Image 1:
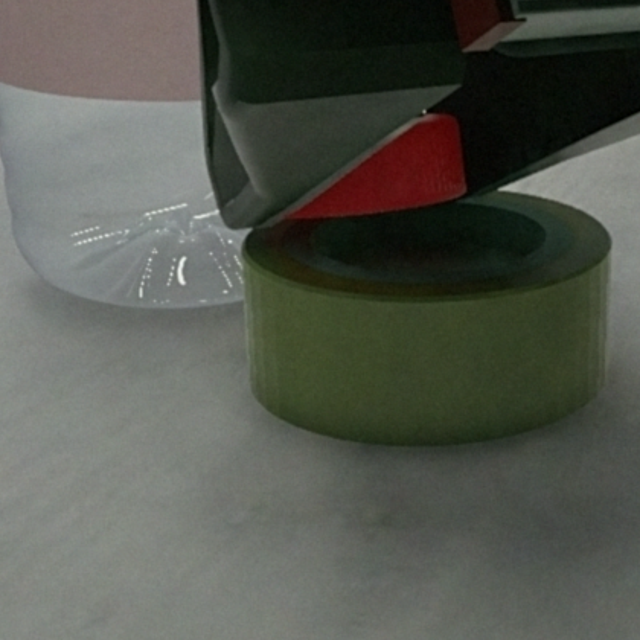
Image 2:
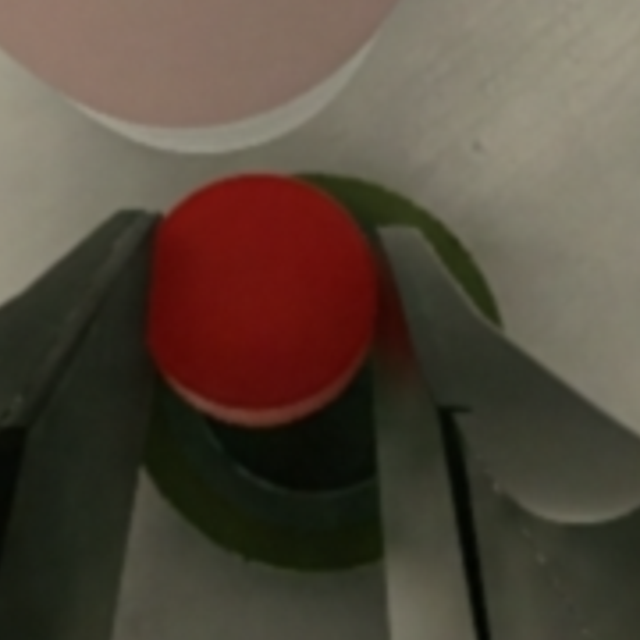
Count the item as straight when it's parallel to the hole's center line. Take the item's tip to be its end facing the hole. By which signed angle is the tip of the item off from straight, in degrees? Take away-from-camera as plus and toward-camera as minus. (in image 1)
-9.6°
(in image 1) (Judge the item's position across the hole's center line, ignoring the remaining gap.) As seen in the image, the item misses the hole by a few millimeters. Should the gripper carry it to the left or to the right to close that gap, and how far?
To the right, 10 mm
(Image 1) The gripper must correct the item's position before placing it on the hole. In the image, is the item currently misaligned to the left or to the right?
To the left
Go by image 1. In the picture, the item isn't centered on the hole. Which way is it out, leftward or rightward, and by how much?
Leftward, 10 mm
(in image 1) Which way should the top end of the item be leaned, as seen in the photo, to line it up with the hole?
Right
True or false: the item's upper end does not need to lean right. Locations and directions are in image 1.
false
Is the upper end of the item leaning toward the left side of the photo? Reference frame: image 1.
Yes
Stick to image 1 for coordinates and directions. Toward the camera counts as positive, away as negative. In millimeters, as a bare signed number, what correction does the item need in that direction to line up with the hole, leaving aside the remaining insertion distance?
4
